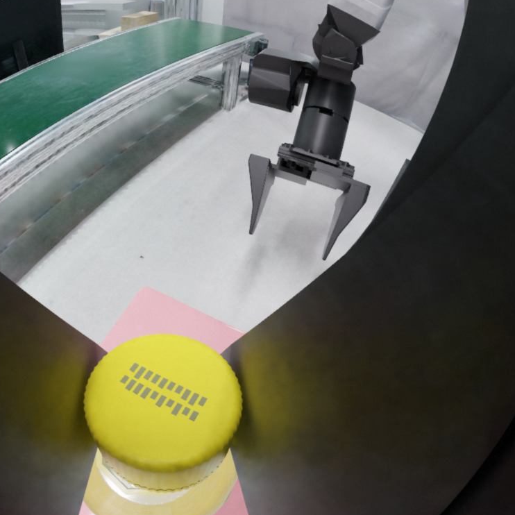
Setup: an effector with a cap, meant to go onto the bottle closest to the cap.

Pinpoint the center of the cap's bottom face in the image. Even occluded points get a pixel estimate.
(164,430)

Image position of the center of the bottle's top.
(145,447)

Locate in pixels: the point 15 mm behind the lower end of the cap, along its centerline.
(163,403)

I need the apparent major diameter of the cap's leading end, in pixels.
132 px

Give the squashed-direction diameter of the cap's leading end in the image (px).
117 px

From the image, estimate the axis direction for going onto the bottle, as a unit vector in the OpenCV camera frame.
[-0.04, 0.59, 0.81]

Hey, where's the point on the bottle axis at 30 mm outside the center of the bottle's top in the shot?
(132,431)

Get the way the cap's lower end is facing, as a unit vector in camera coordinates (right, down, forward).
[-0.04, 0.76, 0.65]

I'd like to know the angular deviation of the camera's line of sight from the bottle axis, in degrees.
6.6°

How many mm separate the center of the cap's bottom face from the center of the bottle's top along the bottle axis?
Can't tell exactly when looking along the axis: probably 0 to 7 mm. A look from the side would help.

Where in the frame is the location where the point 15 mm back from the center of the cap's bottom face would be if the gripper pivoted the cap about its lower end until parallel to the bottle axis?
(162,419)

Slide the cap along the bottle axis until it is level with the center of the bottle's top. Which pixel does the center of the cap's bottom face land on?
(164,432)

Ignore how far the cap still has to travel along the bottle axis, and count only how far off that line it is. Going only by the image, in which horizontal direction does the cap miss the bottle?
Rightward

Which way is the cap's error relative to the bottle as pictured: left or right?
Right

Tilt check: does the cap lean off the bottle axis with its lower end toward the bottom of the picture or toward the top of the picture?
down

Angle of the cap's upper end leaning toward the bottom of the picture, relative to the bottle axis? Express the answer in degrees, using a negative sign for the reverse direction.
-13.5

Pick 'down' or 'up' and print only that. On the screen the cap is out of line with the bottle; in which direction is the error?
up

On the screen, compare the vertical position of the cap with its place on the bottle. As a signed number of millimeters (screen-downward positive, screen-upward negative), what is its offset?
-4.1 mm
